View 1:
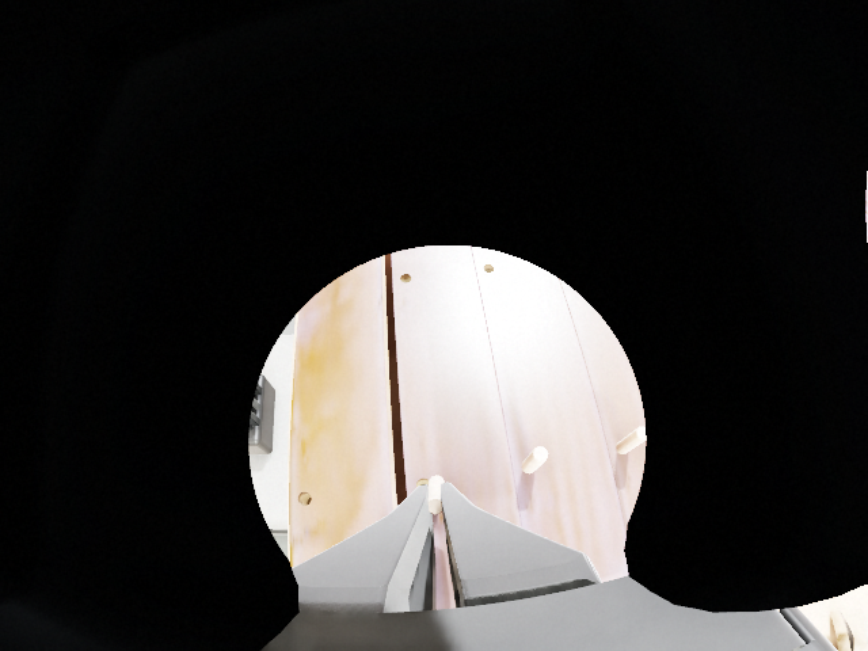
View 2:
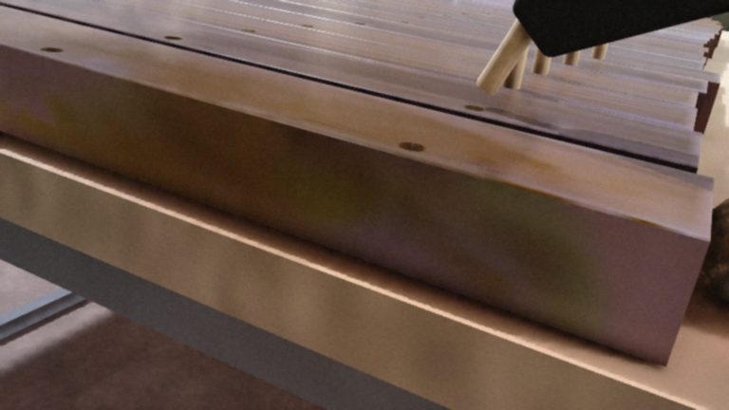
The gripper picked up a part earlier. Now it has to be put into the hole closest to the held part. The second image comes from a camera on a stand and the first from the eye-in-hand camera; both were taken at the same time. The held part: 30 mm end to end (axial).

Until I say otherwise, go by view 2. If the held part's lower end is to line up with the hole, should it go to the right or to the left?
left

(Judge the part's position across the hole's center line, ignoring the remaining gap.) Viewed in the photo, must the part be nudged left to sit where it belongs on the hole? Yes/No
Yes

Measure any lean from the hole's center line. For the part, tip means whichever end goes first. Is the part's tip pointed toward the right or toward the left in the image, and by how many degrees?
Toward the left, 22°

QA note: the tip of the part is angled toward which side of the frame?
Left

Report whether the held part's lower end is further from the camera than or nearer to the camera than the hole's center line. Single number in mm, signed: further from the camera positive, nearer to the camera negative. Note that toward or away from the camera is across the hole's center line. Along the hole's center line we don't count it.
4.5

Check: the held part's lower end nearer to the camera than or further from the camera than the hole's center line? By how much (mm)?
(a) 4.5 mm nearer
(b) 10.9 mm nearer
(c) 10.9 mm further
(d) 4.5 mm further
d

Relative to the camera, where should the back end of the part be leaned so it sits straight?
Away from the camera

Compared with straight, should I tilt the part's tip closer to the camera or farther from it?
Closer to the camera.
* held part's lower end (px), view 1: [436, 482]
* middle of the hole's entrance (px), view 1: [423, 485]
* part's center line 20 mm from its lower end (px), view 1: [435, 497]
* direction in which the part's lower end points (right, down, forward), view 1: [0.02, 0.14, 0.99]
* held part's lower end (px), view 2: [484, 89]
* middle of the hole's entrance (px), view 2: [474, 108]
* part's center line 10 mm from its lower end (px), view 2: [507, 55]
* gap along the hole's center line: 4.1 mm
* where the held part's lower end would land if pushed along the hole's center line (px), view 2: [481, 105]
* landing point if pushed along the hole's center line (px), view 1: [436, 484]

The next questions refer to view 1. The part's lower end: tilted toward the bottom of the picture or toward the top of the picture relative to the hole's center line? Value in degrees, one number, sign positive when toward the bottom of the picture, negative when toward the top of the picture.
-24

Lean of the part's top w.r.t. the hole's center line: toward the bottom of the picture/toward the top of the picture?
down
